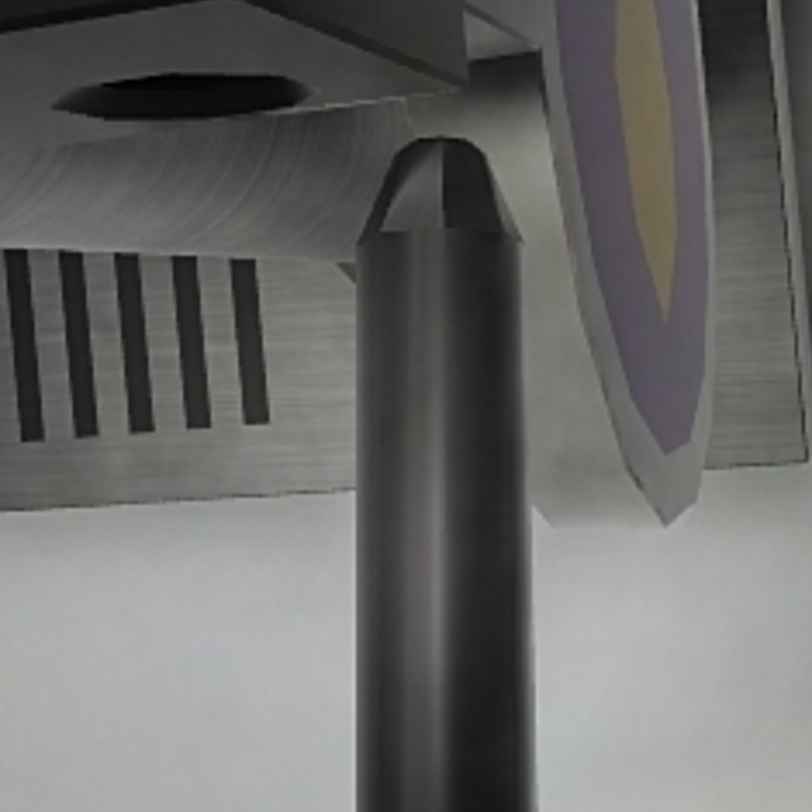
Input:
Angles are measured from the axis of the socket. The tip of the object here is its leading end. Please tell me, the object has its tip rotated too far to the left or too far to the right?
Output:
Too far to the right.

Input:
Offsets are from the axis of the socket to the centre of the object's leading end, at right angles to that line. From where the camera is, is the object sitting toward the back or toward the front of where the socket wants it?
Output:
back

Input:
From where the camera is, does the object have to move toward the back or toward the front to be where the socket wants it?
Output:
front

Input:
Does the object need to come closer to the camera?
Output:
Yes.

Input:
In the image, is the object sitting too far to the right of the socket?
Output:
Yes

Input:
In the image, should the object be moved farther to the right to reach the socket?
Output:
No

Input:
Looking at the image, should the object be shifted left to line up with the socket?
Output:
Yes

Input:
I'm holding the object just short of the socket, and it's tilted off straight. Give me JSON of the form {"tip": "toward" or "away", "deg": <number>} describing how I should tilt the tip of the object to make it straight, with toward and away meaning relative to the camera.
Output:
{"tip": "toward", "deg": 9.2}

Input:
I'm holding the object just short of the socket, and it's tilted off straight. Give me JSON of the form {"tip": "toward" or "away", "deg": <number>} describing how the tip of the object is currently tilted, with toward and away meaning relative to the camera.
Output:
{"tip": "away", "deg": 9.2}
